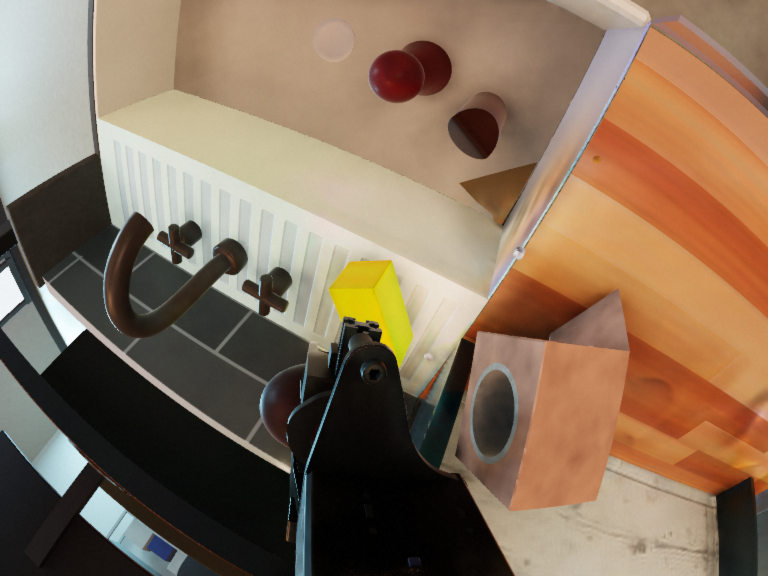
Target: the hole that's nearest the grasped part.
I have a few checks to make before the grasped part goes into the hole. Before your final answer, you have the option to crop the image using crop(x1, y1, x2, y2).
crop(210, 156, 630, 576)
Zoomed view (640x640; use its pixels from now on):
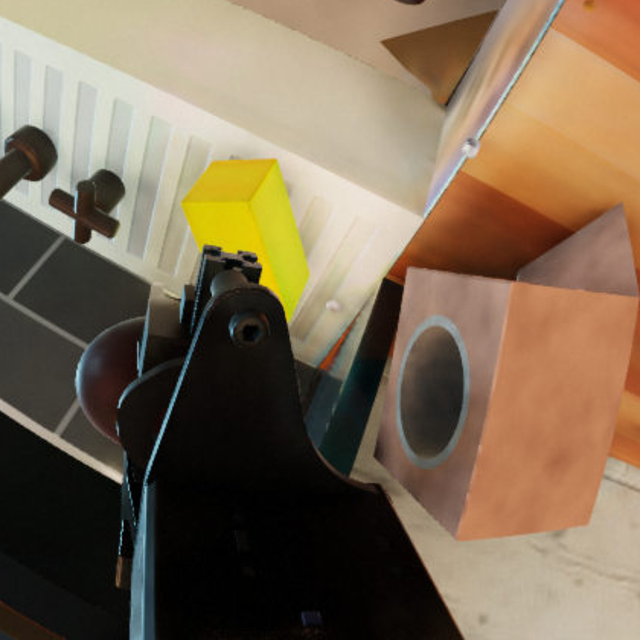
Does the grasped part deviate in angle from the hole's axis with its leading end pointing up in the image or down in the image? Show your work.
Leading end at x=299, y=390
50 mm back along its center line: x=119, y=382
If it were straight, that would be at x=120, y=368
The difference has a component of 13.7 px down in the image
At about 3.63 px/mm, that's 13.7 / 3.63 = 3.8 mm
Its tail end leans asin(3.8 / 50) = 4° that way, so its leading end points up in the image
So: Up
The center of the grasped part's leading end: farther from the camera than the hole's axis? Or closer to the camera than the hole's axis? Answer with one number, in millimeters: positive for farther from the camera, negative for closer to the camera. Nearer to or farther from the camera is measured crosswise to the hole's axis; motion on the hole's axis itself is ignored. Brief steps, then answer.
Leading end at x=299, y=390, hole at x=428, y=392
Gap along the axis ≈ 39.4 mm
Pushed straight in, it lands at x=423, y=399
Its miss has a component of 4.5 px farther from the camera
Scale that way ≈ 1.53 px/mm
Offset = 4.5 / 1.53 = 2.9 mm
So: 2.9
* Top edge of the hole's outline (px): x=433, y=325
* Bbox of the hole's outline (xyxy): [400, 325, 463, 459]
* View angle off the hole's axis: 62 degrees
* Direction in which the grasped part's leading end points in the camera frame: [0.98, 0.09, 0.18]
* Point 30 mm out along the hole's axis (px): x=334, y=385
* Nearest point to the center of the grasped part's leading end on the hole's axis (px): x=302, y=383
